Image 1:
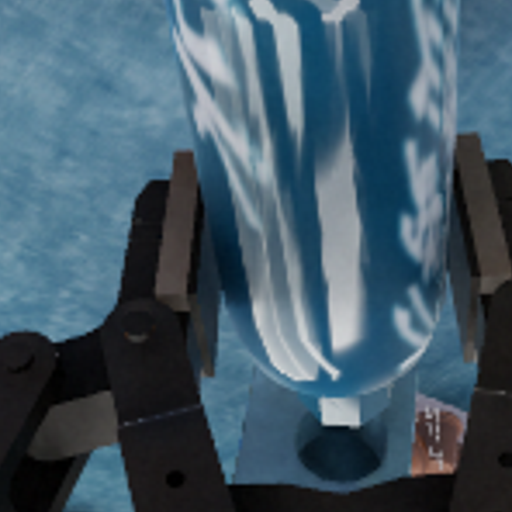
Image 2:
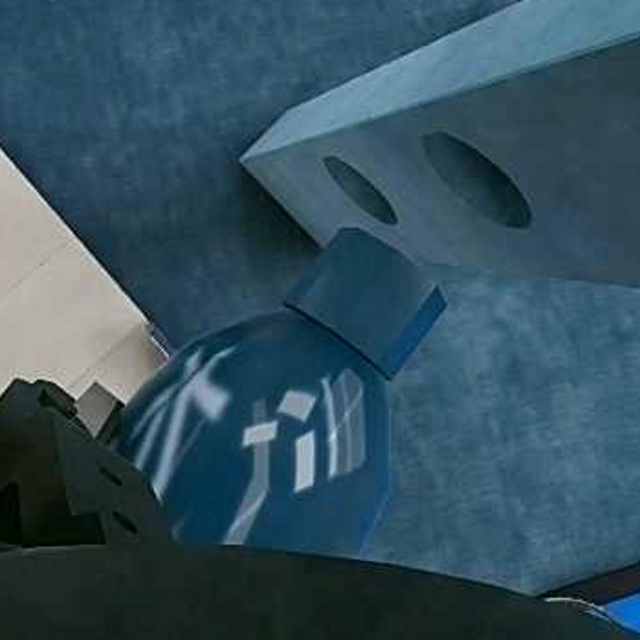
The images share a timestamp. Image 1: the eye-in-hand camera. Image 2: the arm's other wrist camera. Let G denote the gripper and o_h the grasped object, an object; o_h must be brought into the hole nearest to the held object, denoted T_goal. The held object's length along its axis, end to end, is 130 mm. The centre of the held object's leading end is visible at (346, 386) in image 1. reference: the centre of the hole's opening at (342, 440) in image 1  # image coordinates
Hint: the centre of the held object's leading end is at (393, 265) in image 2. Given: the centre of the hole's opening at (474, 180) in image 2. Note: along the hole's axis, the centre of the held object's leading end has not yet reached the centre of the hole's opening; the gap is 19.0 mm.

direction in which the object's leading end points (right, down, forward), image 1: [0.06, 0.77, 0.63]
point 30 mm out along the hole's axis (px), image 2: (352, 312)
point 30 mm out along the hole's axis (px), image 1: (351, 373)
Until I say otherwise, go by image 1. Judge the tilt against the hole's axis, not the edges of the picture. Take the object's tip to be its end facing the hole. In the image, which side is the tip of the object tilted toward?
Right
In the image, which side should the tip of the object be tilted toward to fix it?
Left
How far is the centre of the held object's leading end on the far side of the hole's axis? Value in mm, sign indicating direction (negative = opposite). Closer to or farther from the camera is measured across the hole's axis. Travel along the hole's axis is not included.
3.4
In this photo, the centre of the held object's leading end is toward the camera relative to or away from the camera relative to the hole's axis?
away
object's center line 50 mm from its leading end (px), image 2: (206, 517)
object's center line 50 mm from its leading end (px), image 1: (335, 248)
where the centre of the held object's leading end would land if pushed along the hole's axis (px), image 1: (340, 427)
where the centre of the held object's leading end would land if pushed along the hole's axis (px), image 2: (468, 184)
